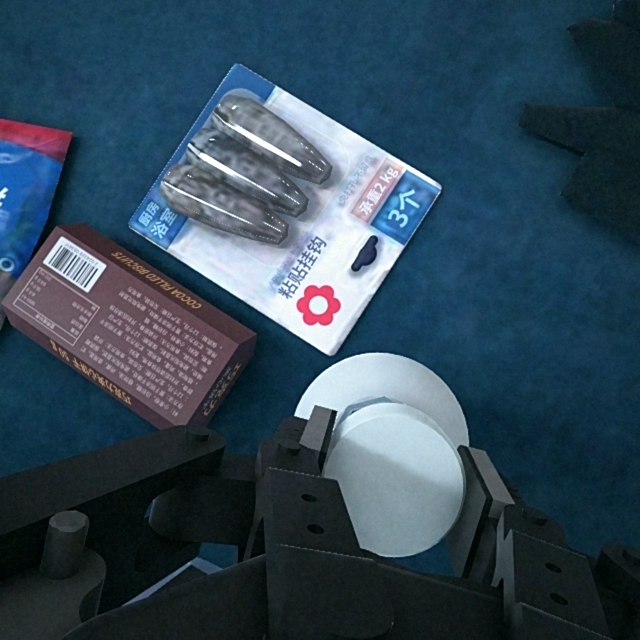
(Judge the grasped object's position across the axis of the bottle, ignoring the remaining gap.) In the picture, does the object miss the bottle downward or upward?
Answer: It misses downward in the picture.

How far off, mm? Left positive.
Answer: -2.7 mm

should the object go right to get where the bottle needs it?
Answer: no

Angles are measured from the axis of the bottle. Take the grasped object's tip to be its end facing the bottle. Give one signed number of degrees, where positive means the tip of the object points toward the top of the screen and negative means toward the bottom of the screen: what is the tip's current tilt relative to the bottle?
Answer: 9

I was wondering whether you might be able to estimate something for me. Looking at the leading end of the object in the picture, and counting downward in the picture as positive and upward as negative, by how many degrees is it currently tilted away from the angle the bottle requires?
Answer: -9°
